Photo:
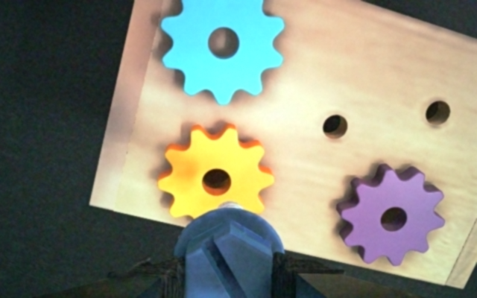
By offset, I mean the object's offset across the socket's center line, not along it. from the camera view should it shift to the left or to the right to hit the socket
to the left
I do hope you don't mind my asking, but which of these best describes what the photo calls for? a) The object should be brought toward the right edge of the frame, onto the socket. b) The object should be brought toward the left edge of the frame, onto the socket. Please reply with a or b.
b
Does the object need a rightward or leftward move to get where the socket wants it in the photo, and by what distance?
Leftward, 3.4 mm
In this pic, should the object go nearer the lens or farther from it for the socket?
Nearer
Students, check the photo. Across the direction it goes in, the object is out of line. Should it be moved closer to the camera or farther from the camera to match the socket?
Closer
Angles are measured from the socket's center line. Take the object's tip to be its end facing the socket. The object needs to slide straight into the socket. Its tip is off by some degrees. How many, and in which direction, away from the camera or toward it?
8.3 degrees, away from the camera.
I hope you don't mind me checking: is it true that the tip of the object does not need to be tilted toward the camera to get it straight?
No
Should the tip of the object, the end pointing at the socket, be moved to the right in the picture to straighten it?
No
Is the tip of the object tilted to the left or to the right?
The tip is tilted to the right.
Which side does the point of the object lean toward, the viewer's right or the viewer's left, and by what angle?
The viewer's right, 3.3°
